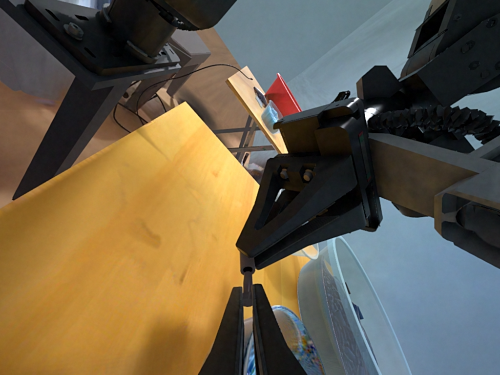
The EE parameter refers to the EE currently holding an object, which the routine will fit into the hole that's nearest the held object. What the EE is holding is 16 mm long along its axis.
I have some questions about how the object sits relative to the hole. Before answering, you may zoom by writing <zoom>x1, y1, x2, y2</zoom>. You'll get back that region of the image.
<zoom>200, 240, 300, 340</zoom>
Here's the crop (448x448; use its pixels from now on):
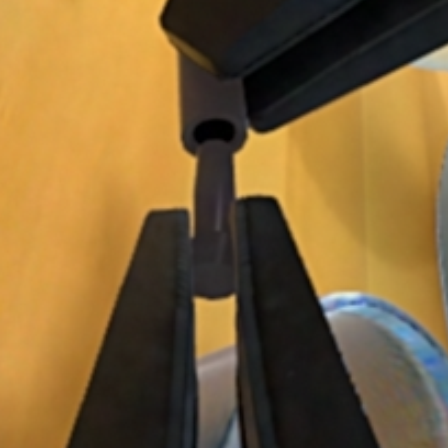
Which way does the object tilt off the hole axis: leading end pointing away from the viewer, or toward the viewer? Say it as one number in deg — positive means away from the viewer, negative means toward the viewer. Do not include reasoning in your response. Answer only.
-2
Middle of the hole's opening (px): (214, 136)
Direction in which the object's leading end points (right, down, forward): [0.01, -0.44, 0.90]
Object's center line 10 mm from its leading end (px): (213, 228)
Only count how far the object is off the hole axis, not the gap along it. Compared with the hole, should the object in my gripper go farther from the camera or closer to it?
It should go closer to the camera.
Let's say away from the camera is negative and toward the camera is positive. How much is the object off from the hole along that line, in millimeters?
-2 mm
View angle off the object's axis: 51°
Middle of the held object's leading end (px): (215, 152)
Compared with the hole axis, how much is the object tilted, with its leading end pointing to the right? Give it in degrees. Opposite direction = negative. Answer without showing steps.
4
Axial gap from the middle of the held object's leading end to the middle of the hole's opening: 1 mm
